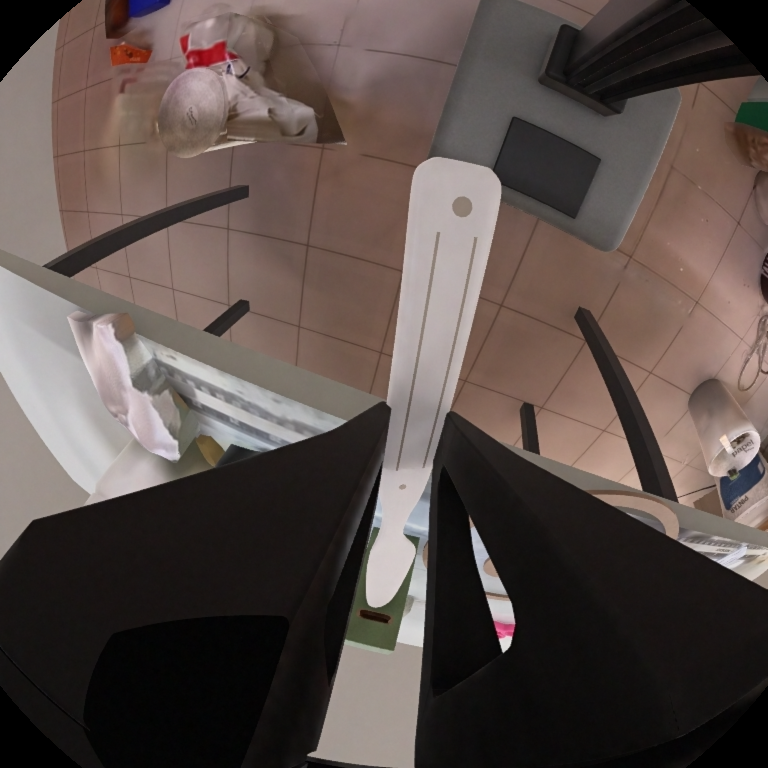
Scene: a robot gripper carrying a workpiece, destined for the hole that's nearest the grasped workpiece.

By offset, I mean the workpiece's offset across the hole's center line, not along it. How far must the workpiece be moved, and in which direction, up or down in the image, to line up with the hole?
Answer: 4 mm down

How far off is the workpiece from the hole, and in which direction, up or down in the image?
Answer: 4 mm up

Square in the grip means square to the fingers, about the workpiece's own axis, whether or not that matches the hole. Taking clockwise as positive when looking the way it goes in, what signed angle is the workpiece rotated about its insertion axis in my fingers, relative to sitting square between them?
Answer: -19°

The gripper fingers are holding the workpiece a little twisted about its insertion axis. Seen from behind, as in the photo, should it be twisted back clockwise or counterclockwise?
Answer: Clockwise

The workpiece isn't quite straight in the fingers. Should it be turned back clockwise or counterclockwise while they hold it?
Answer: It should be turned back clockwise, 19 degrees.

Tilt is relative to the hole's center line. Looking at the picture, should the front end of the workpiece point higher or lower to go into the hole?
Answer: higher

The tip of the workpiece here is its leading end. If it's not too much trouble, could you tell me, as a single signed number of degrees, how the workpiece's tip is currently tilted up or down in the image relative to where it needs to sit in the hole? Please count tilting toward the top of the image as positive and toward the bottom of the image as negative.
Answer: -7°

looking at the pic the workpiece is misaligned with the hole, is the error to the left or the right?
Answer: to the right

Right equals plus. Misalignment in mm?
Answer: 1 mm

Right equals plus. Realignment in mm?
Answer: -1 mm

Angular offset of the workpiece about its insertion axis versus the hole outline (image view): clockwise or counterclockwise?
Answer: counterclockwise

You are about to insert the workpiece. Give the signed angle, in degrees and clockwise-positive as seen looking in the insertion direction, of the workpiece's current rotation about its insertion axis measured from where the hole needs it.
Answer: -25°
